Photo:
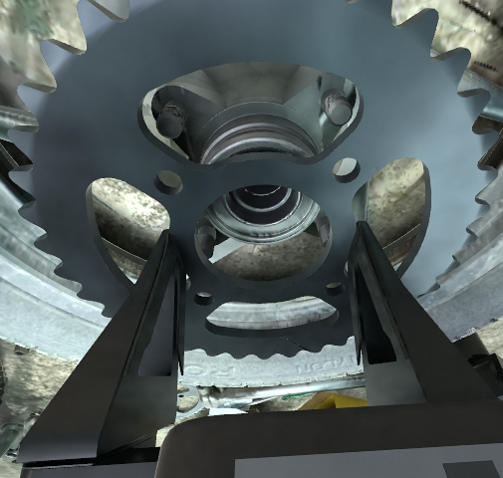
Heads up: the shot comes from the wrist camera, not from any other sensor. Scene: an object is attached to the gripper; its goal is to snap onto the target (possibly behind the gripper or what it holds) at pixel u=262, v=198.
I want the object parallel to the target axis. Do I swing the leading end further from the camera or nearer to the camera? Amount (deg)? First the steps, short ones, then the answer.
Leading end at [263, 235]
10 mm back along its center line: [264, 250]
If it were straight, that would be at [264, 250]
The difference has a component of 0.2 px nearer to the camera
At about 1.75 px/mm, that's 0.2 / 1.75 = 0.1 mm
Its tail end leans asin(0.1 / 10) = 1° that way, so its leading end points further from the camera
So: Nearer, 1 degree

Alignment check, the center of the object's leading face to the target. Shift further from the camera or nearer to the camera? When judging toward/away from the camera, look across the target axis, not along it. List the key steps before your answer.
Leading end at [263, 235], target at [262, 198]
Gap along the axis ≈ 8.6 mm
Pushed straight on, it lands at [263, 224]
Its miss has a component of 26.1 px further from the camera
Scale that way ≈ 1.81 px/mm
Offset = 26.1 / 1.81 = 14.4 mm
So: Nearer
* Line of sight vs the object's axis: 39 degrees
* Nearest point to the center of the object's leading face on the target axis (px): [262, 209]
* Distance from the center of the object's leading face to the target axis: 14.4 mm
